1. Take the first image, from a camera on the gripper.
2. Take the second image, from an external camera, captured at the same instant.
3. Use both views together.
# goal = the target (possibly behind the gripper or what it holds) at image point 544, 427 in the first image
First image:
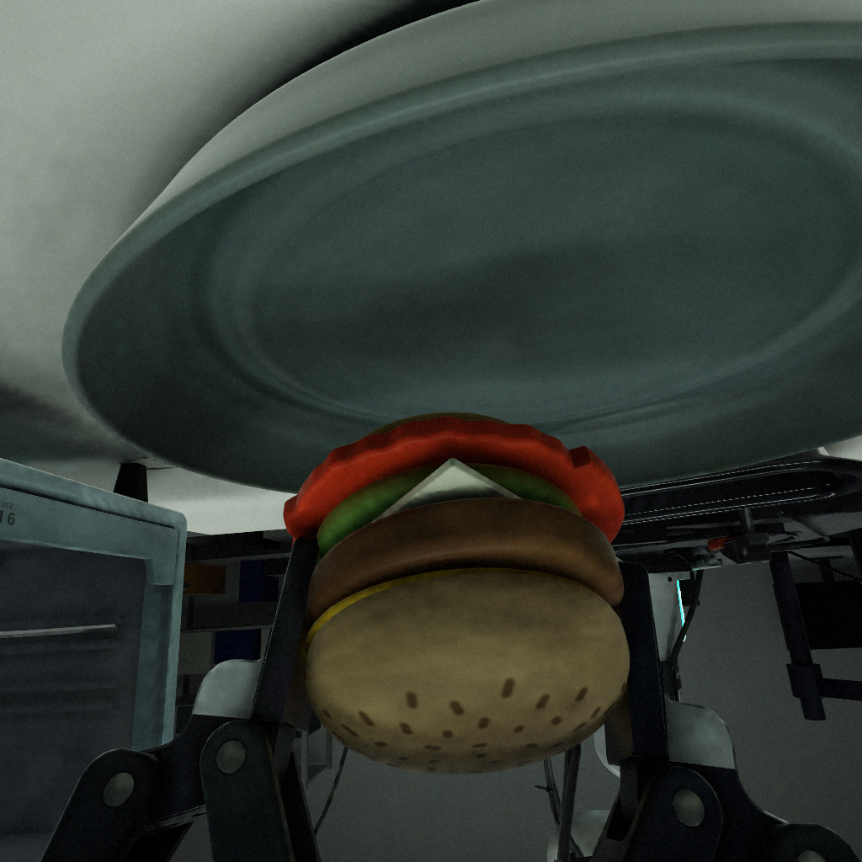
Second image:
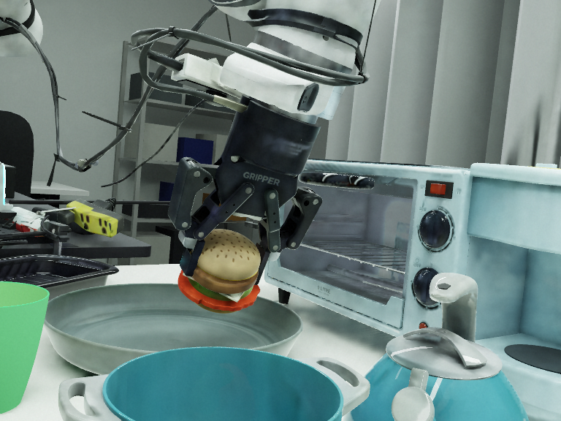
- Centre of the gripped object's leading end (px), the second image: [216, 294]
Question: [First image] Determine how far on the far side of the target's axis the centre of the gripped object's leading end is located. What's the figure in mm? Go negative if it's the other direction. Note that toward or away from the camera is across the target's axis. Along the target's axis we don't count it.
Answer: -21.1
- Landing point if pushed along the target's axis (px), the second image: [214, 314]
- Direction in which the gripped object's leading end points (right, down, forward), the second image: [-0.28, 0.86, 0.44]
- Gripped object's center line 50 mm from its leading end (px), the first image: [457, 679]
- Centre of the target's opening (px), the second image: [177, 311]
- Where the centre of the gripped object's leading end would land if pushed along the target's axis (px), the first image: [438, 415]
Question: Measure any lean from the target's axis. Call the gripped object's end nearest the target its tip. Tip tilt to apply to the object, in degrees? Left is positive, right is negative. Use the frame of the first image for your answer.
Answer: -3.3°
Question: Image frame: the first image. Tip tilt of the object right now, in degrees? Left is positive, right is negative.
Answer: +3.3°
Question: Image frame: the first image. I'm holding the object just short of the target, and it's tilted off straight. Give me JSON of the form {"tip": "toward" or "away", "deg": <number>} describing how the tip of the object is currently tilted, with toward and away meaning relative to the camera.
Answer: {"tip": "away", "deg": 24.7}
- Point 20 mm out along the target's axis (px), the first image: [551, 492]
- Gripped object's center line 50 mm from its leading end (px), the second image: [228, 253]
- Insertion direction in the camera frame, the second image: [-0.09, 0.99, 0.07]
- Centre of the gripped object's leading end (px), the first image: [442, 485]
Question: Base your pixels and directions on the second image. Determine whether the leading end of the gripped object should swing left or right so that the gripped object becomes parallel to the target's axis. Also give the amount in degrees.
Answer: Right, 8.5 deg
